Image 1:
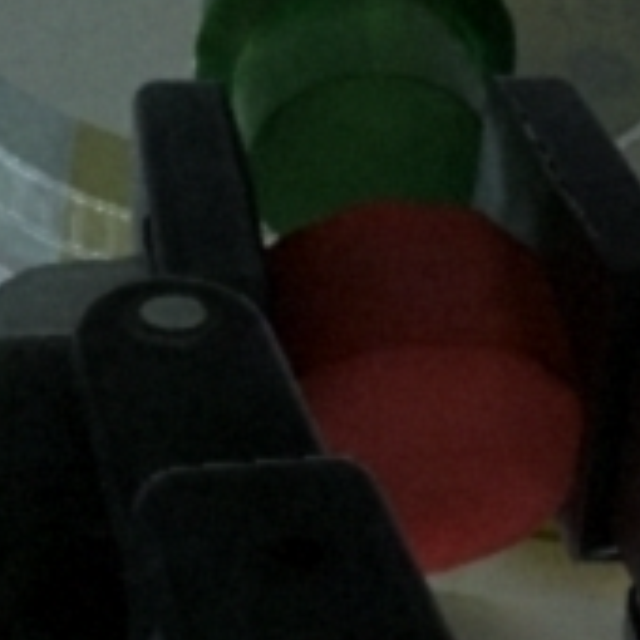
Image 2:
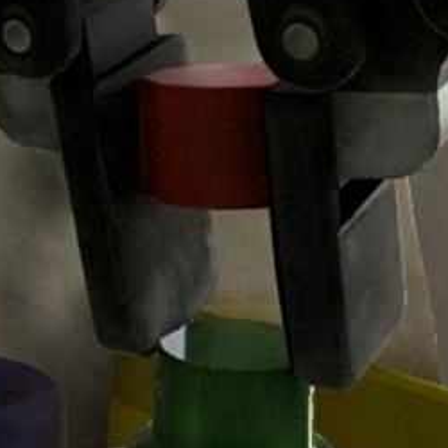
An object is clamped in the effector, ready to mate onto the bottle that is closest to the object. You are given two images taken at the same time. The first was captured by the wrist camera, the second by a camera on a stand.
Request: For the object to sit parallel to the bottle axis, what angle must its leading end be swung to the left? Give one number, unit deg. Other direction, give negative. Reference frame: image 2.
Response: 5

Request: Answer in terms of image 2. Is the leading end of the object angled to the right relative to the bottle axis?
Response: yes

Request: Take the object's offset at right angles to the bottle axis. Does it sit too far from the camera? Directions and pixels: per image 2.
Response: No.

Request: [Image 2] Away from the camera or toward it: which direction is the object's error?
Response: Toward the camera.

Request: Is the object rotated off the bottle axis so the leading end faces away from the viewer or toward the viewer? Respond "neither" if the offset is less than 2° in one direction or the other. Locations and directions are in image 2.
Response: neither

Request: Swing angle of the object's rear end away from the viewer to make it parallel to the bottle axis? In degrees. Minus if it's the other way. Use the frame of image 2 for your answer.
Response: -1

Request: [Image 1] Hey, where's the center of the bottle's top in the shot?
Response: [368, 174]

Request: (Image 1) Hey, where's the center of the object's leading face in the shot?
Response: [385, 322]

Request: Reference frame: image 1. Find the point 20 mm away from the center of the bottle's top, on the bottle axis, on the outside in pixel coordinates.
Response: [388, 343]

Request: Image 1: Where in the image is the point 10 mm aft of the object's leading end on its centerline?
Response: [408, 418]

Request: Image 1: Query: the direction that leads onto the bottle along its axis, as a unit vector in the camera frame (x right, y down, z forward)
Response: [0.05, -0.60, 0.80]

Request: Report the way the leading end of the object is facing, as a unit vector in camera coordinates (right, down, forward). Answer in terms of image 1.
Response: [-0.03, -0.59, 0.81]

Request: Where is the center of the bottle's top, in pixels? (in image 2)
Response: [236, 342]

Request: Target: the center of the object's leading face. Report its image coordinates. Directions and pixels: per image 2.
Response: [238, 189]

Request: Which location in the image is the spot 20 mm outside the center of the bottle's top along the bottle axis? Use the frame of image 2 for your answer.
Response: [245, 191]

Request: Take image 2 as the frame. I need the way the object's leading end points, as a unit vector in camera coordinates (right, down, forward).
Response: [0.03, 0.98, 0.19]

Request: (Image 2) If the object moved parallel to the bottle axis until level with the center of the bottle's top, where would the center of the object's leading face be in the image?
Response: [229, 350]

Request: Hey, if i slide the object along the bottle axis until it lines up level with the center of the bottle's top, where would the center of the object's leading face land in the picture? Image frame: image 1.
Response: [364, 145]

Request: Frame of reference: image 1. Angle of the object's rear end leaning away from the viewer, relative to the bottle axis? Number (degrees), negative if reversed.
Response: 0

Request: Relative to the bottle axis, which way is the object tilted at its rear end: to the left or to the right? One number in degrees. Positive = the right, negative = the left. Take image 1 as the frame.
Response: 5

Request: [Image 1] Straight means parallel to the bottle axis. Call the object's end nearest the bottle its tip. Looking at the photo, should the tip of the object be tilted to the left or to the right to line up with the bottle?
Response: To the right.
